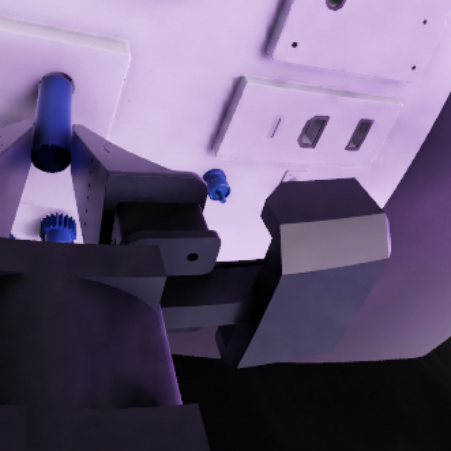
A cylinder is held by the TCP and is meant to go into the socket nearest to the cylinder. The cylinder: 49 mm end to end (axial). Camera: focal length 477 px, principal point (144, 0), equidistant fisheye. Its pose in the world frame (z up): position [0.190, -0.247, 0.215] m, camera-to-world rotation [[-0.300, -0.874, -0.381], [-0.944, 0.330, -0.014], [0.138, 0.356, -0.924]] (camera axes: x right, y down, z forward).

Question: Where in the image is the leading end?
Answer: (55, 88)
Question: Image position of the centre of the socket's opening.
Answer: (56, 87)
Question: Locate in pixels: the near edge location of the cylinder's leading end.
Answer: (56, 74)
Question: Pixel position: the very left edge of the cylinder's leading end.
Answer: (39, 86)
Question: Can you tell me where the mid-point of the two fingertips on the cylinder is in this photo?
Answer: (55, 130)
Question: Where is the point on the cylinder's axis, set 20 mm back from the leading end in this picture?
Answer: (53, 114)
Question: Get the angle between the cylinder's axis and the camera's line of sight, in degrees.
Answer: 35
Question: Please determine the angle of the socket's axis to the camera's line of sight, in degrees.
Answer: 31
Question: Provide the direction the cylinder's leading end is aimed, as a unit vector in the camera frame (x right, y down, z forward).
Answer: [-0.12, -0.41, 0.90]
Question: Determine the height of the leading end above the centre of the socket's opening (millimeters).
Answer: 2
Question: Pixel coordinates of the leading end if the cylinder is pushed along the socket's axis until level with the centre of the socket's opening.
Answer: (55, 86)
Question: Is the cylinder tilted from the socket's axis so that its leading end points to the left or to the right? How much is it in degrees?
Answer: 1° right
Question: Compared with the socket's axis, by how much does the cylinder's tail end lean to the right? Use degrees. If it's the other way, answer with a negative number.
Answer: -1
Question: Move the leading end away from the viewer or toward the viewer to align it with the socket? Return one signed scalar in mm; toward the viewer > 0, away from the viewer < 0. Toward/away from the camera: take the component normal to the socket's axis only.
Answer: -1
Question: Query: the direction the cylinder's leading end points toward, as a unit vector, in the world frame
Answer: [0.05, -0.04, -1.00]
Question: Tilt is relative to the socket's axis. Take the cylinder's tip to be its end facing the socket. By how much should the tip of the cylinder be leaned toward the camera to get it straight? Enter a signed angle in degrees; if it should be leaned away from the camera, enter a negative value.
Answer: -4°
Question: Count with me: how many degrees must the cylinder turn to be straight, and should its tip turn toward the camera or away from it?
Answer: 4 degrees, away from the camera.
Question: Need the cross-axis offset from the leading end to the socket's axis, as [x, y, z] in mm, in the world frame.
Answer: [-0.7, -0.1, 0.0]
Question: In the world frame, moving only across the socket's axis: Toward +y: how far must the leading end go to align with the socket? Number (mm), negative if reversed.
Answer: 0
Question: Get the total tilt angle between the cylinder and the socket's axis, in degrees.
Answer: 4
